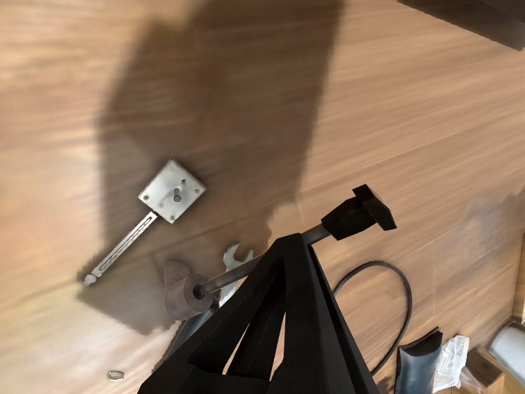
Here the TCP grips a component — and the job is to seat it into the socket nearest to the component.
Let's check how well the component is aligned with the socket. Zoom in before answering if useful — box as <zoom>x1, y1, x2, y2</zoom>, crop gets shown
<zoom>160, 230, 260, 330</zoom>
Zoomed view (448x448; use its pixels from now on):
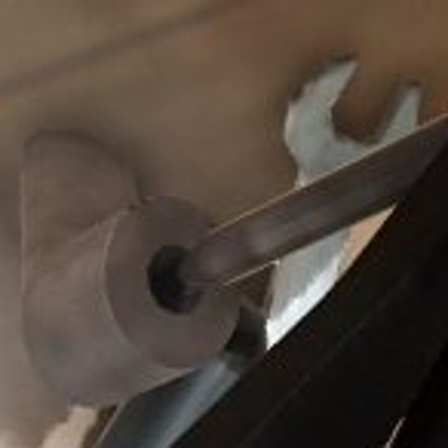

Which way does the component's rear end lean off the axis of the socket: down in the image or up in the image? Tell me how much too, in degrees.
0°

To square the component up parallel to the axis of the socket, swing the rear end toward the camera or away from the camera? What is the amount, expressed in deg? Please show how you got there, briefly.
If it were straight, the component would be seen about 42° from end-on
It's seen about 48° from end-on
Its rear end leans 48 - 42 = 6° away from the camera, so its leading end points toward the camera
Answer: Toward, 6°

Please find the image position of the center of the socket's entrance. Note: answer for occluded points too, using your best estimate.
[176, 279]

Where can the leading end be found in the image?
[186, 273]

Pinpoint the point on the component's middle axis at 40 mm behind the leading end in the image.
[432, 149]

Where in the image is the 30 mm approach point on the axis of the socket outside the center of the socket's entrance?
[341, 197]

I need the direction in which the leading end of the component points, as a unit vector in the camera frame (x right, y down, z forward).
[-0.80, 0.49, 0.33]

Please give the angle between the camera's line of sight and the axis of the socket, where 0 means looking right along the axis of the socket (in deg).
42°

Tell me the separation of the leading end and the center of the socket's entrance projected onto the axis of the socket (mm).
2.0 mm

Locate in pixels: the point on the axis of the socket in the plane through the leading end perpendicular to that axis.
[186, 274]

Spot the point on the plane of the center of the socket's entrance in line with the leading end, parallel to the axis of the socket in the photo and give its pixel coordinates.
[176, 278]
